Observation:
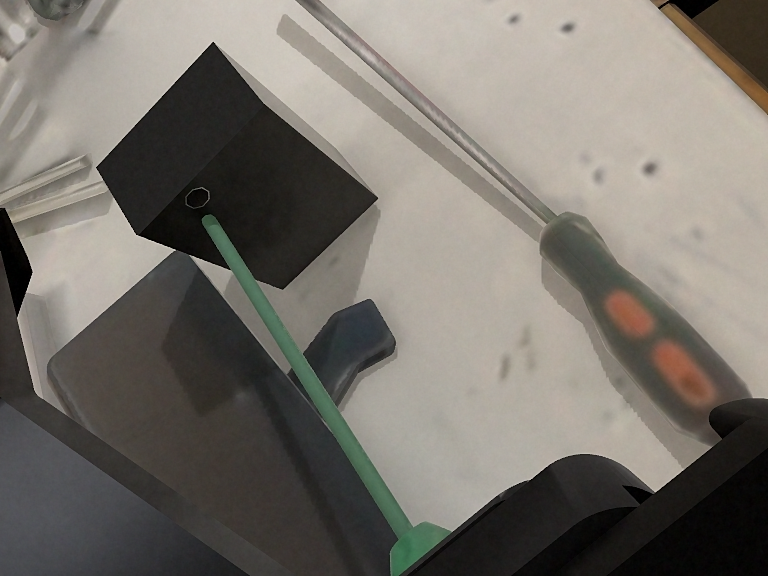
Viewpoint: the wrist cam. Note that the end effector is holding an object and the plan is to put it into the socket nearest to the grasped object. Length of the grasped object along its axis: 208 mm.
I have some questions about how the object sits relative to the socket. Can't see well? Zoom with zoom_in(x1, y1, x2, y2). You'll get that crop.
zoom_in(150, 150, 270, 270)
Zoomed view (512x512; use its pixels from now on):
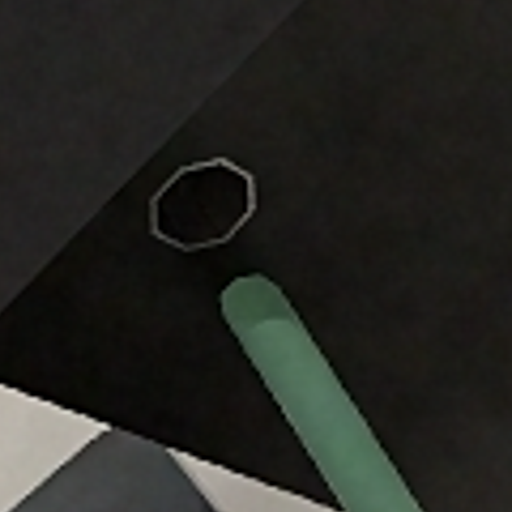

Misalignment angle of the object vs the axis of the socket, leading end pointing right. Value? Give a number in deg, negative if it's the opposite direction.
1

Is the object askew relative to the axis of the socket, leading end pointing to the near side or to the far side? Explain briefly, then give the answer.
If it were straight, the object would be seen about 52° from end-on
It's seen about 42° from end-on
Its tail end leans 52 - 42 = 10° to the near side, so its leading end points to the far side
=> Far side

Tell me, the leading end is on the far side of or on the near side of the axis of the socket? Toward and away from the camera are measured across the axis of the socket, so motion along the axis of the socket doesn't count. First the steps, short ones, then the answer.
Leading end at [251, 299], socket at [204, 205]
Gap along the axis ≈ 2.1 mm
Pushed straight in, it lands at [238, 281]
Its miss has a component of 82.4 px to the far side
Scale that way ≈ 8.45 px/mm
Offset = 82.4 / 8.45 = 9.8 mm
=> Far side

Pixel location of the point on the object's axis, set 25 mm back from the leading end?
[374, 496]

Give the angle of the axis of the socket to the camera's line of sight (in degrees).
50 deg

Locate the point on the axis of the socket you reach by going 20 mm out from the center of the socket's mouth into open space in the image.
[327, 386]

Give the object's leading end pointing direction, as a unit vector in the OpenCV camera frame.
[-0.52, -0.64, 0.57]

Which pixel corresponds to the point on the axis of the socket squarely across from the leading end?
[217, 223]
